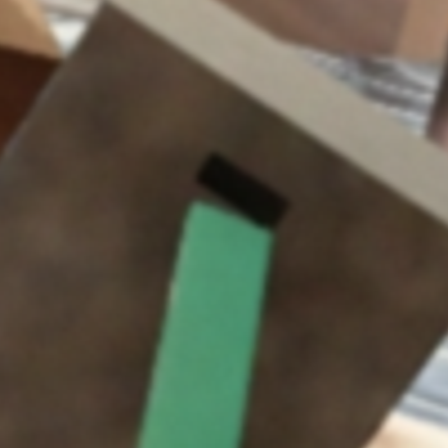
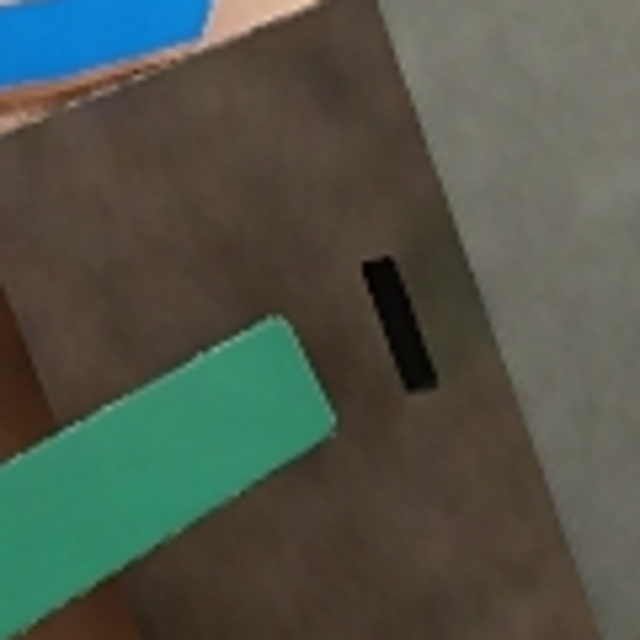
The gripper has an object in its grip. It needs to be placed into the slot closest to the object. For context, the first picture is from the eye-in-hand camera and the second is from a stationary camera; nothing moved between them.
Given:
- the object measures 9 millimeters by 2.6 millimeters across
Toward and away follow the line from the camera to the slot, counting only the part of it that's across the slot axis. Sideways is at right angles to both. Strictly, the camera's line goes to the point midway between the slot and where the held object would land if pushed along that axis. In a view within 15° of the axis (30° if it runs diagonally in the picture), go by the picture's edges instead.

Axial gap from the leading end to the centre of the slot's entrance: 0.006 m

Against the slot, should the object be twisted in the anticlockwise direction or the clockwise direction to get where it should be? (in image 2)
clockwise

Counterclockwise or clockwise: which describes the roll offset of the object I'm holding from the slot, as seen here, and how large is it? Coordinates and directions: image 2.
Counterclockwise, 11.3°.
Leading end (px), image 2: (309, 371)
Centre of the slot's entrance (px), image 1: (242, 191)
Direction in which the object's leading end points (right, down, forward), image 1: [0.14, -0.43, 0.89]
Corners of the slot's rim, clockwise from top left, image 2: (358, 262), (393, 254), (441, 389), (406, 394)
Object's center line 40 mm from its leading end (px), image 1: (198, 392)
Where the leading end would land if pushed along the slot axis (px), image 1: (233, 212)

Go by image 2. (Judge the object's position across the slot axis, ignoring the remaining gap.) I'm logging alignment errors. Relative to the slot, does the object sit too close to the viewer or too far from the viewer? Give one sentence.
It sits too far from the viewer.
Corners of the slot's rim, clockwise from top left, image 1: (212, 150), (293, 203), (272, 232), (192, 179)
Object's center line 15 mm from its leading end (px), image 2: (97, 496)
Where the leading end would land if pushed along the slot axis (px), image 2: (380, 335)
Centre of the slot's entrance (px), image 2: (399, 325)
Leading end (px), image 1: (229, 224)
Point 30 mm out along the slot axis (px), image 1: (225, 252)

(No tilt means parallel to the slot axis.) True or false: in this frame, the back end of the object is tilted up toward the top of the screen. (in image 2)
False

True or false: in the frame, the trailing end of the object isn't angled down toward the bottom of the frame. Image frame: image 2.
False

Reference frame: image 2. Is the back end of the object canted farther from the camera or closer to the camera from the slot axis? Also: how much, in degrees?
Farther, 10.3°

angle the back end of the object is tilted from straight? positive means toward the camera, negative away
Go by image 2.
-10.3°
